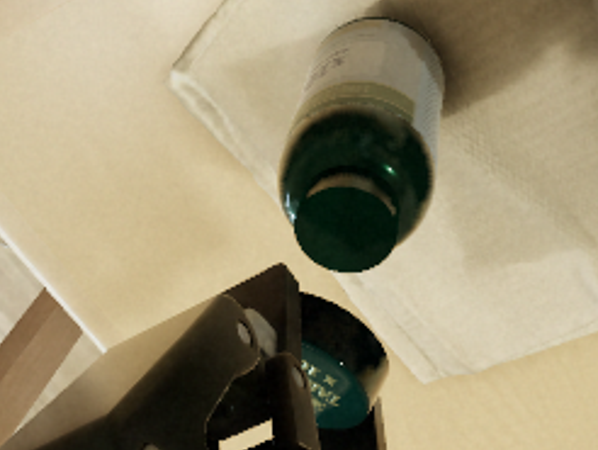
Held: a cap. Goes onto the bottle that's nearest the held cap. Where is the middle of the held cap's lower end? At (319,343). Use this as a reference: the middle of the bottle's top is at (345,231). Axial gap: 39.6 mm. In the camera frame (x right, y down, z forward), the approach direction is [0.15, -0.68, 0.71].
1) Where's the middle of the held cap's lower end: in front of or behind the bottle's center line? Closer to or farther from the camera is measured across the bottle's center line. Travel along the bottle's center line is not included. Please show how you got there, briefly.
Leading end at (319,343), bottle at (345,231)
Gap along the axis ≈ 39.6 mm
Pushed straight on, it lands at (338,253)
Its miss has a component of 22.3 px away from the viewer
Scale that way ≈ 2.76 px/mm
Offset = 22.3 / 2.76 = 8.1 mm
So: behind
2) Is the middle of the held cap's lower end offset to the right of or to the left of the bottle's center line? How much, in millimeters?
left, 0.7 mm
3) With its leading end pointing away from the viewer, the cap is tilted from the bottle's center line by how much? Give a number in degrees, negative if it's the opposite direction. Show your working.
If it were straight, the cap would be seen about 44° from end-on
It's seen about 58° from end-on
Its tail end leans 58 - 44 = 14° away from the viewer, so its leading end points toward the viewer
So: -14
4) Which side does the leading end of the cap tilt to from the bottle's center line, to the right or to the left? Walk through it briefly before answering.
Leading end at (319,343)
10 mm back along its center line: (303,371)
If it were straight, that would be at (313,369)
The difference has a component of 10.4 px to the left
At about 3.93 px/mm, that's 10.4 / 3.93 = 2.6 mm
Its tail end leans asin(2.6 / 10) = 15° that way, so its leading end points to the right
So: right
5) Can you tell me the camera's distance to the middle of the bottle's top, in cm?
22.8 cm
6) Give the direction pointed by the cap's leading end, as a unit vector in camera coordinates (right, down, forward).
[0.43, -0.74, 0.52]
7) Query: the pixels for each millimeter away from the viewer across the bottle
2.8
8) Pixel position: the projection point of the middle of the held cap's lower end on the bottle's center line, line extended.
(326,321)
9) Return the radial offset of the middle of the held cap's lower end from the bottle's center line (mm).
8.1 mm
